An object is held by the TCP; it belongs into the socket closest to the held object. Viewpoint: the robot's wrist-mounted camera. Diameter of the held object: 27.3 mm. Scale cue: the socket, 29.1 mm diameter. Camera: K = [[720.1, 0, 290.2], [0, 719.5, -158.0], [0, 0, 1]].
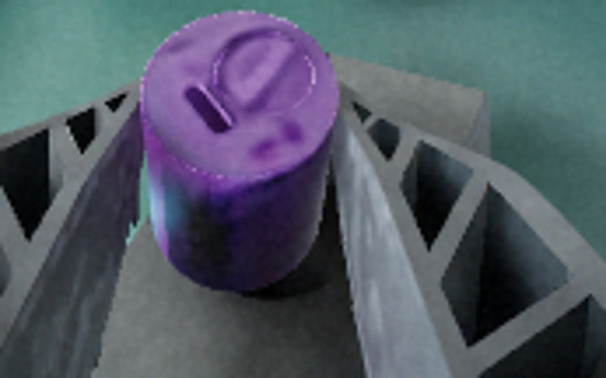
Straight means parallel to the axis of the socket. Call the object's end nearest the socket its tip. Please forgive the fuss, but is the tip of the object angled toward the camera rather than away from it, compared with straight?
No
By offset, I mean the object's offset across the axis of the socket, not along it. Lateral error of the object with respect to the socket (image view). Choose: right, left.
Left
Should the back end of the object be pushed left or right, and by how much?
Left, 9°
